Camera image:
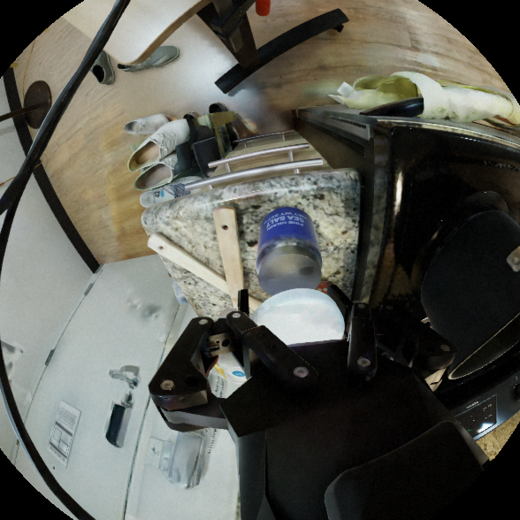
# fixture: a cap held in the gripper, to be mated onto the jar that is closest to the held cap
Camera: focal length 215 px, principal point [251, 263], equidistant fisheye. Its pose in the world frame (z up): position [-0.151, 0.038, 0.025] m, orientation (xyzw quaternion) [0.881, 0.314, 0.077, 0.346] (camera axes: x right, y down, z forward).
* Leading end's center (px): [295, 329]
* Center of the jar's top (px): [290, 279]
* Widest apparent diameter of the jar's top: 64 px
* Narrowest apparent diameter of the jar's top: 46 px
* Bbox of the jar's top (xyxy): [258, 253, 322, 299]
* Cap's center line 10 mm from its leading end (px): [297, 338]
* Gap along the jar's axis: 58.1 mm
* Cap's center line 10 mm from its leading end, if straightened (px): [295, 341]
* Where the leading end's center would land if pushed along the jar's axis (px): [291, 271]

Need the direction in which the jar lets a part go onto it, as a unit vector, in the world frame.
[0.00, 0.00, -1.00]

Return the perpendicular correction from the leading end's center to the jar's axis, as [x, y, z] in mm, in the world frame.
[6.0, -7.6, 0.0]

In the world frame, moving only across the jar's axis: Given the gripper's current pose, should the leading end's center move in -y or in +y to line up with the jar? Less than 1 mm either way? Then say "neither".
-y

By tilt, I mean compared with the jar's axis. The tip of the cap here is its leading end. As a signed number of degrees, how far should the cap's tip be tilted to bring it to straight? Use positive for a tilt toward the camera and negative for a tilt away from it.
+17°

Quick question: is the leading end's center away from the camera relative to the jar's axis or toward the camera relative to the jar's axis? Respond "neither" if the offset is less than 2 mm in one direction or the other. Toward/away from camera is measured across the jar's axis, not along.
Toward

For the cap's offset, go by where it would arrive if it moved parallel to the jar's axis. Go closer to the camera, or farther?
Farther.

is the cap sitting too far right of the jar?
yes

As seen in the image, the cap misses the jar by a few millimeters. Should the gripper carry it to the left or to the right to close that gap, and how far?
To the left, 1.6 mm

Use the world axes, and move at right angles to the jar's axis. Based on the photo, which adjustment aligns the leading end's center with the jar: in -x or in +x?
+x

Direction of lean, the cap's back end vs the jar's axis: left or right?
Right

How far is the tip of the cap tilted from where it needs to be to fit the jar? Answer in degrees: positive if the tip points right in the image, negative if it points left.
-9°
